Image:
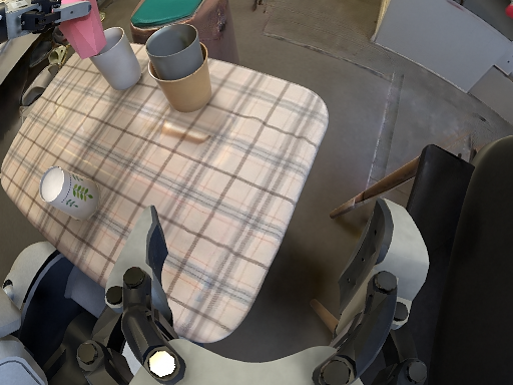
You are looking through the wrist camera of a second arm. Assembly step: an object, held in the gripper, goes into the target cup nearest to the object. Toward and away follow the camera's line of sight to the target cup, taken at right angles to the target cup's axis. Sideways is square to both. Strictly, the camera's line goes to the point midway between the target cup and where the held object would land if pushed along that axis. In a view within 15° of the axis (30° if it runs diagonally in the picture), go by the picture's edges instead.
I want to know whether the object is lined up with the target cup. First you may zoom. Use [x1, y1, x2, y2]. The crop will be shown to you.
[30, 0, 160, 130]
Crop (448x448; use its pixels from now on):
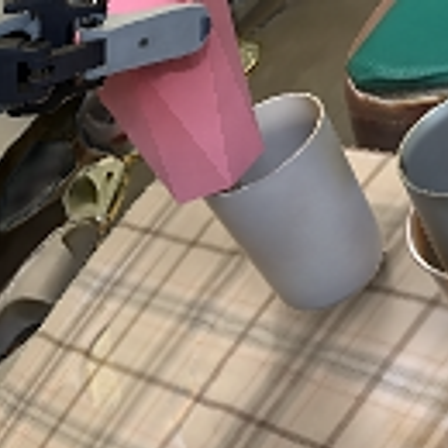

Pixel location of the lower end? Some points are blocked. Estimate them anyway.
(212, 166)

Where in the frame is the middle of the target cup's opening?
(255, 142)

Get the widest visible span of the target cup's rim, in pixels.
147 px

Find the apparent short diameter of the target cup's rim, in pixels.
66 px

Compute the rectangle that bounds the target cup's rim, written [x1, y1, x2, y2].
[193, 95, 321, 195]

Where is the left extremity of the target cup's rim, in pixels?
(195, 185)

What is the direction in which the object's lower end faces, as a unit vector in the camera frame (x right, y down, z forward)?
[-0.08, 0.36, 0.93]

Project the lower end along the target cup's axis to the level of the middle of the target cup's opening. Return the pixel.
(217, 173)

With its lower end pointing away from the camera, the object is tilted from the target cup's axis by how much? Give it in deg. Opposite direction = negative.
0

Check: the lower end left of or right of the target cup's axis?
left

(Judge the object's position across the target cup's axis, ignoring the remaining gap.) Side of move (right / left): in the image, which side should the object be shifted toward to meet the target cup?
Right

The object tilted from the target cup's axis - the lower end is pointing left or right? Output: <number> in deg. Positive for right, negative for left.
-7

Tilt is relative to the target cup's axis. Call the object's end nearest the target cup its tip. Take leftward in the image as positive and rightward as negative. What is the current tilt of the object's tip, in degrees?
7°

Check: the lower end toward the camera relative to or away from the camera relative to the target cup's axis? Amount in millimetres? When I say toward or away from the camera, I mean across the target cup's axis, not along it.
Hard to tell from this view: probably between 15.0 mm toward and 0.0 mm. I'd look again from closer, or from another side.
